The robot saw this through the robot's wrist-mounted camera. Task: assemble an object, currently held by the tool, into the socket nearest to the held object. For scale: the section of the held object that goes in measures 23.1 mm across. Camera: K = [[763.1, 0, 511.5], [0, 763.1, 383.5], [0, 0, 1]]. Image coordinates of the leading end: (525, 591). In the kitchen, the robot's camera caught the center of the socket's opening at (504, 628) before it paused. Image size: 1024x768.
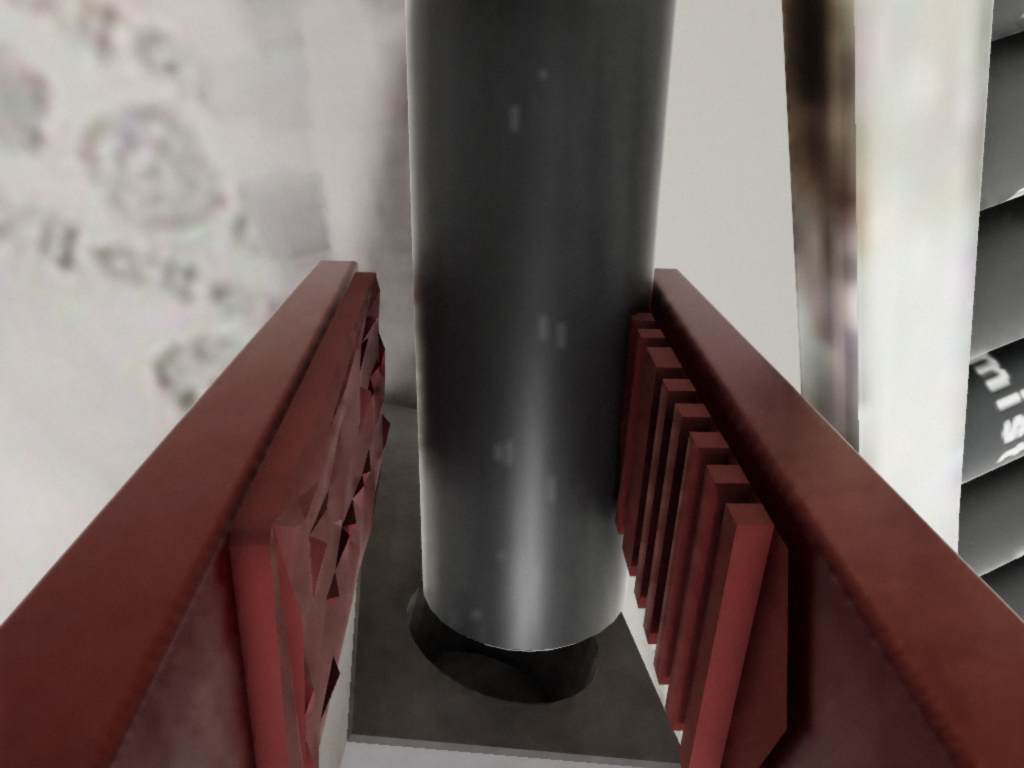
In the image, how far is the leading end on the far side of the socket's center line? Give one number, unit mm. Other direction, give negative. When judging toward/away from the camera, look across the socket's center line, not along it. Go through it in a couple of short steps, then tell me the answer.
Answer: Leading end at (525, 591), socket at (504, 628)
Gap along the axis ≈ 9.4 mm
Pushed straight in, it lands at (503, 657)
Its miss has a component of 26.9 px closer to the camera
Scale that way ≈ 5.13 px/mm
Offset = 26.9 / 5.13 = 5.2 mm
Answer: -5.2
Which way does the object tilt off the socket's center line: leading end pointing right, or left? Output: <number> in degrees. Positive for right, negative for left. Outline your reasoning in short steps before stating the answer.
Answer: Leading end at (525, 591)
50 mm back along its center line: (538, 134)
If it were straight, that would be at (668, 153)
The difference has a component of 126.9 px left
At about 10.77 px/mm, that's 126.9 / 10.77 = 11.8 mm
Its rear end leans asin(11.8 / 50) = 14° that way, so its leading end points right
Answer: 14
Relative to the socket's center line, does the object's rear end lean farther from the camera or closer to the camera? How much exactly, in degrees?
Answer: 5° closer
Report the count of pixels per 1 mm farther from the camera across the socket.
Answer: 4.9
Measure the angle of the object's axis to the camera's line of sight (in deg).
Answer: 54
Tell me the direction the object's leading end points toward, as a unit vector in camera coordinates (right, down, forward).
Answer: [-0.02, 0.93, 0.36]
